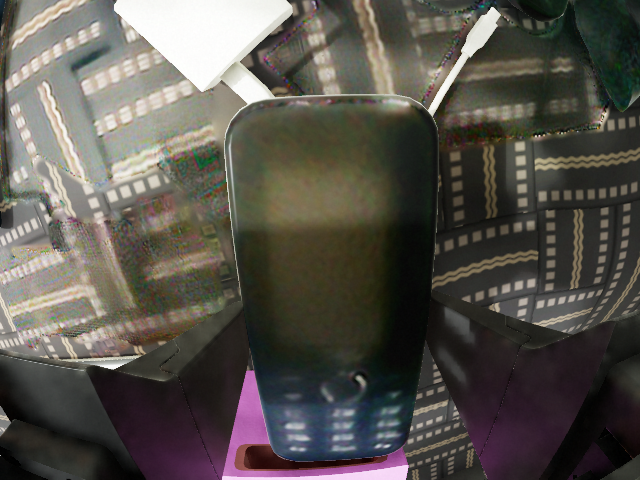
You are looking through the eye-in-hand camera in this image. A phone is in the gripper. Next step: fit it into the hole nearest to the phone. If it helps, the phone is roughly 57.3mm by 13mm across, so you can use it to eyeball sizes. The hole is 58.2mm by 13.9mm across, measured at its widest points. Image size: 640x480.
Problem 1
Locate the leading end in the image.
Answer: (339, 451)

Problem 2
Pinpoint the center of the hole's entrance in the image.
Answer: (310, 455)

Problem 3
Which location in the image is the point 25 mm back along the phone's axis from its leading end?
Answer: (339, 415)

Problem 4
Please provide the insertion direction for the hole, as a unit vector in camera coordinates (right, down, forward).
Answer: [0.06, 0.96, 0.27]

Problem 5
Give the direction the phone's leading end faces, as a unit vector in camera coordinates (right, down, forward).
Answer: [0.04, 0.95, 0.31]

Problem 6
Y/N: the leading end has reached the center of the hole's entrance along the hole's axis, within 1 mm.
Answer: Yes

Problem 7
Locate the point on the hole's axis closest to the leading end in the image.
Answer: (310, 454)

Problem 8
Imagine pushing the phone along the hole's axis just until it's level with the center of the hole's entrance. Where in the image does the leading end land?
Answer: (339, 452)

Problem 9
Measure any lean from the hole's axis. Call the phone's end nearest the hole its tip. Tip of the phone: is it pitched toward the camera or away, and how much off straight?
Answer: Away, 2.2°

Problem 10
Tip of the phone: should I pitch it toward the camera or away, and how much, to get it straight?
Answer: Toward, 2.2°

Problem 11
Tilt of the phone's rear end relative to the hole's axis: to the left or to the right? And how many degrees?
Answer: 0.9° right

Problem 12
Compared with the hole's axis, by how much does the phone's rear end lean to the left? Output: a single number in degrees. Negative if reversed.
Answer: -0.9

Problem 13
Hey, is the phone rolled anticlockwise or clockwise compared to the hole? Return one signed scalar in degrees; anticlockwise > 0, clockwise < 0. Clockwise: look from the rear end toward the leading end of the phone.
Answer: -1.4

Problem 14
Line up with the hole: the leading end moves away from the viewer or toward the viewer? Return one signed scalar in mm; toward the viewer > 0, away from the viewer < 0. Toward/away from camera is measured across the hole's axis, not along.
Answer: 0.7

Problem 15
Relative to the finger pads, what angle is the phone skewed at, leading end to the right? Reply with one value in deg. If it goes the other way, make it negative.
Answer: 0.2
